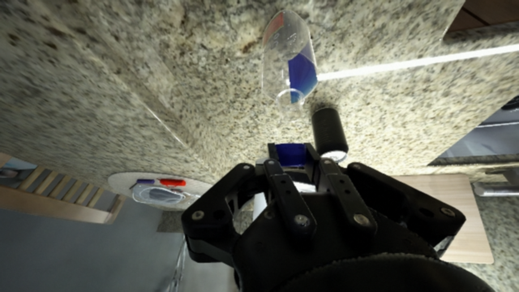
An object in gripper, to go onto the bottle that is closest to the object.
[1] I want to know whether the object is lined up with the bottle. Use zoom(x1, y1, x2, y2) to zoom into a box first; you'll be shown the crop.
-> zoom(230, 70, 340, 180)
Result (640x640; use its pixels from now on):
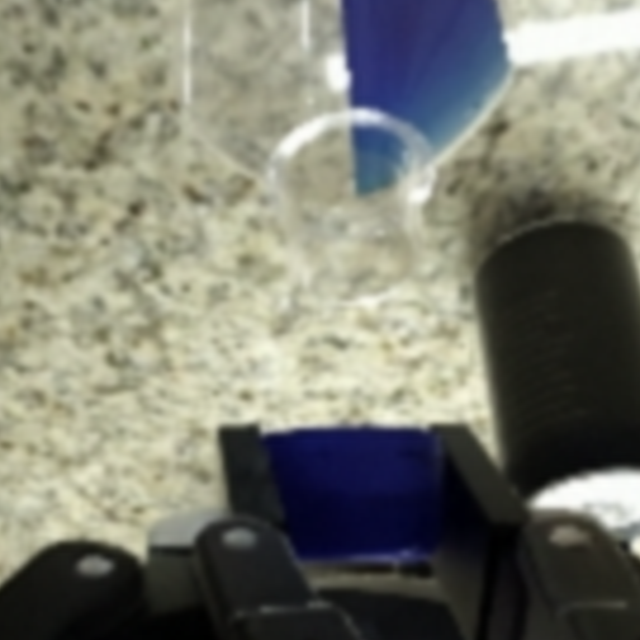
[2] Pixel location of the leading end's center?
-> (345, 437)
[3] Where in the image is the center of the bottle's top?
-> (354, 260)
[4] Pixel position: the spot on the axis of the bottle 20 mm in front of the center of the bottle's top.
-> (360, 345)
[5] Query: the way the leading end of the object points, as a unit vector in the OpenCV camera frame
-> [0.00, -0.99, 0.12]
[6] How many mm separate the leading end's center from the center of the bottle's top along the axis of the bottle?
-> 37.6 mm
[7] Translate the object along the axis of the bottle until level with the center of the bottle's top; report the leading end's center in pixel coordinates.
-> (336, 267)
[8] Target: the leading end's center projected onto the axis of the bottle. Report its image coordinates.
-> (366, 431)
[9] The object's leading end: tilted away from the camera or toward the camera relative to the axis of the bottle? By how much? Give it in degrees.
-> 26 degrees toward
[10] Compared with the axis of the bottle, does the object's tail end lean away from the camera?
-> Yes
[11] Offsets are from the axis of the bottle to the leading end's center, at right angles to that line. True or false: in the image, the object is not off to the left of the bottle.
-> False
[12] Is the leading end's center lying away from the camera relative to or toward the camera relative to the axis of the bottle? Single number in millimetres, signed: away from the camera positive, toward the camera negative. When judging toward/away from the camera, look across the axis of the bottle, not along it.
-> 1.6
